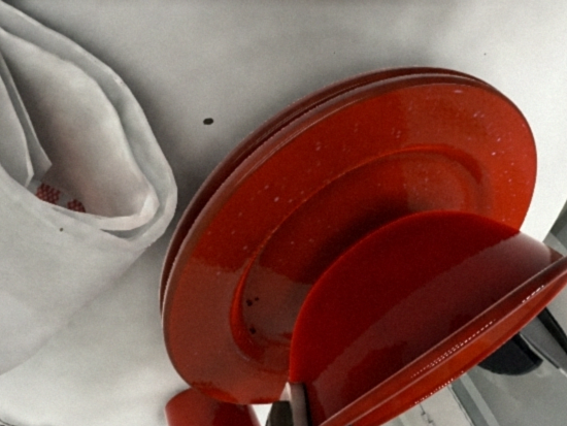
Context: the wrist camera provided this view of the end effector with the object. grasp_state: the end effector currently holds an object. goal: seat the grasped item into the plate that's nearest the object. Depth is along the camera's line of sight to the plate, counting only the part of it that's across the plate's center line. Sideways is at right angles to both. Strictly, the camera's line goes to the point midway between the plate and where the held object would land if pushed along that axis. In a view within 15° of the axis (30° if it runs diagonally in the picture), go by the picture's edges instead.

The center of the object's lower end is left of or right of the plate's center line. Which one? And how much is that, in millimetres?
Left, 5.2 mm
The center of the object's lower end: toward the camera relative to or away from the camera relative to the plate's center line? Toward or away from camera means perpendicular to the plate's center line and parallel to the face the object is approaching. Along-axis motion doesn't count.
Toward
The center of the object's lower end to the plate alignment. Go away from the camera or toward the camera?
Away
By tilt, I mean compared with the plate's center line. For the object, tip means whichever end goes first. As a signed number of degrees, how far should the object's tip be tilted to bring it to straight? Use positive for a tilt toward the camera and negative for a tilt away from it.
-3.7°
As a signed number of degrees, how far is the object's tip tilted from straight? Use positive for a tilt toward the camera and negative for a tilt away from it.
+3.7°
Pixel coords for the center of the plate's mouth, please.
x=397, y=285
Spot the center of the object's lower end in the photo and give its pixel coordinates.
x=382, y=279
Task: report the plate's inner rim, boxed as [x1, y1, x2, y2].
[202, 98, 533, 387]
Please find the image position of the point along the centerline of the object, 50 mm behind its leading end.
x=435, y=357
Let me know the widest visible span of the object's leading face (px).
178 px
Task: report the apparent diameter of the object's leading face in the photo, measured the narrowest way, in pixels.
77 px
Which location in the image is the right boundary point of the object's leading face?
x=452, y=226
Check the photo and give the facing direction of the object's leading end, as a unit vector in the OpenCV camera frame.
[-0.43, -0.76, 0.48]
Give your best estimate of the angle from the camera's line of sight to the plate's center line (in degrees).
65.0 degrees
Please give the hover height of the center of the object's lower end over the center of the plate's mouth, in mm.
3.8 mm
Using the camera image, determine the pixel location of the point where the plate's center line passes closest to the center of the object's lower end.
x=401, y=290
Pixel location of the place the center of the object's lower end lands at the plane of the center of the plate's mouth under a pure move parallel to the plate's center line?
x=378, y=274
